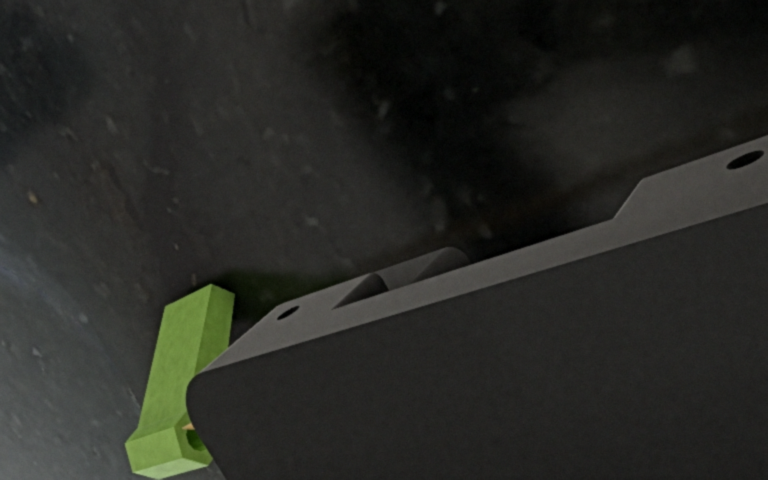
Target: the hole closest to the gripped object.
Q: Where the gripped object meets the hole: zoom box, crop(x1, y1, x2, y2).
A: crop(120, 360, 240, 480)
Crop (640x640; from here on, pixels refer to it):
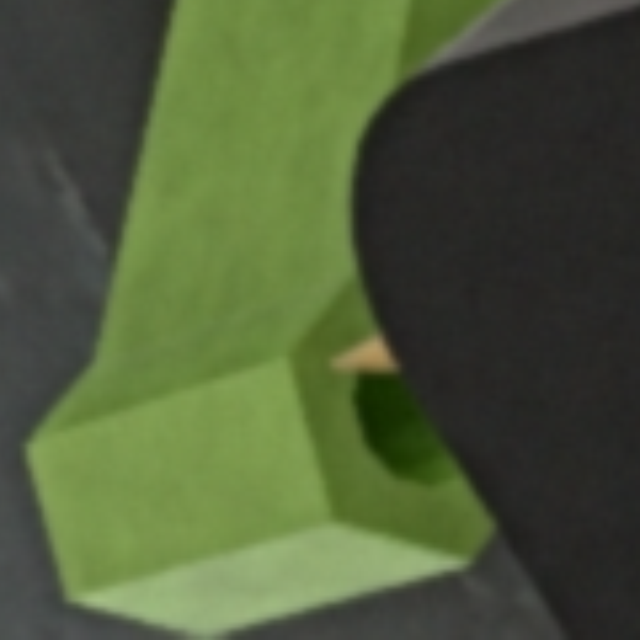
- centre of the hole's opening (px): (425, 400)
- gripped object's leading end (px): (334, 364)
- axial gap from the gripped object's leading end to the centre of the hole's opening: 1 mm
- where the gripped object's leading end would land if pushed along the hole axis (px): (324, 367)
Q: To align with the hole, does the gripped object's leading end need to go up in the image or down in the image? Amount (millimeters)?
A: down, 3 mm
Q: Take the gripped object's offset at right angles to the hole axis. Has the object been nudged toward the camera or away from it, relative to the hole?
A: Toward it
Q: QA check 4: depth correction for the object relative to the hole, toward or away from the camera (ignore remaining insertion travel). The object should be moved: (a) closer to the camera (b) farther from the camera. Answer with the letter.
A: b
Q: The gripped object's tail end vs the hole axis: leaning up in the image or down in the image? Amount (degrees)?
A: Can't tell exactly from this view: probably between 10 degrees up and 19 degrees down. I'd look again from closer, or from another side.
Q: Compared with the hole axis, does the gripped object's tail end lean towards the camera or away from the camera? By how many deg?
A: Hard to tell from this view: probably between 17 degrees towards and 12 degrees away. I'd look again from closer, or from another side.
